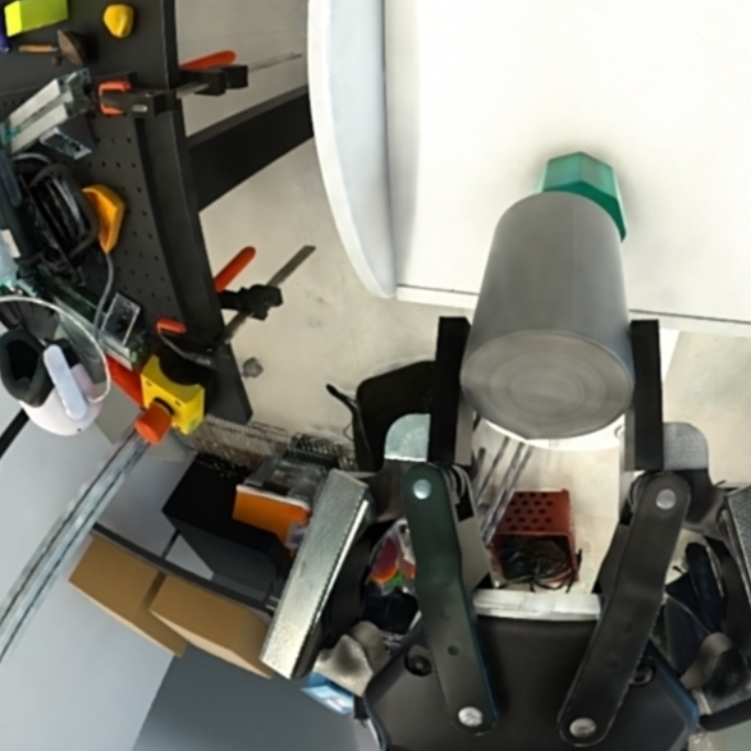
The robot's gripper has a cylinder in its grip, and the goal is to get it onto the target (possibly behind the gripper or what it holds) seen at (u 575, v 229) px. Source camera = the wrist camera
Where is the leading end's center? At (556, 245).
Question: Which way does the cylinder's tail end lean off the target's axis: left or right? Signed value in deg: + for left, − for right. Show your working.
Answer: Leading end at (556, 245)
50 mm back along its center line: (549, 357)
If it were straight, that would be at (546, 338)
The difference has a component of 3.9 px right
At about 3.9 px/mm, that's 3.9 / 3.9 = 1.0 mm
Its tail end leans asin(1.0 / 50) = 1° that way, so its leading end points left
Answer: -1
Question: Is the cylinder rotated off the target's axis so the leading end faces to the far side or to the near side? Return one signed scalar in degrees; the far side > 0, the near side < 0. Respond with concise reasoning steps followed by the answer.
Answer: If it were straight, the cylinder would be seen about 28° from end-on
It's seen about 35° from end-on
Its tail end leans 35 - 28 = 7° to the far side, so its leading end points to the near side
Answer: -7
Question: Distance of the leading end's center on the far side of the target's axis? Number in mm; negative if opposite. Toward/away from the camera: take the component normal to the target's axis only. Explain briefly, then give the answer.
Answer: Leading end at (556, 245), target at (575, 229)
Gap along the axis ≈ 30.9 mm
Pushed straight on, it lands at (560, 209)
Its miss has a component of 18.9 px to the near side
Scale that way ≈ 2.3 px/mm
Offset = 18.9 / 2.3 = 8.2 mm
Answer: -8.2
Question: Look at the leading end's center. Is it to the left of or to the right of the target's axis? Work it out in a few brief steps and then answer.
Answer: Leading end at (556, 245), target at (575, 229)
Gap along the axis ≈ 30.9 mm
Pushed straight on, it lands at (560, 209)
Its miss has a component of 16.9 px left
Scale that way ≈ 2.53 px/mm
Offset = 16.9 / 2.53 = 6.7 mm
Answer: left
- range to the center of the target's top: 19.9 cm
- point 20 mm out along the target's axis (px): (575, 253)
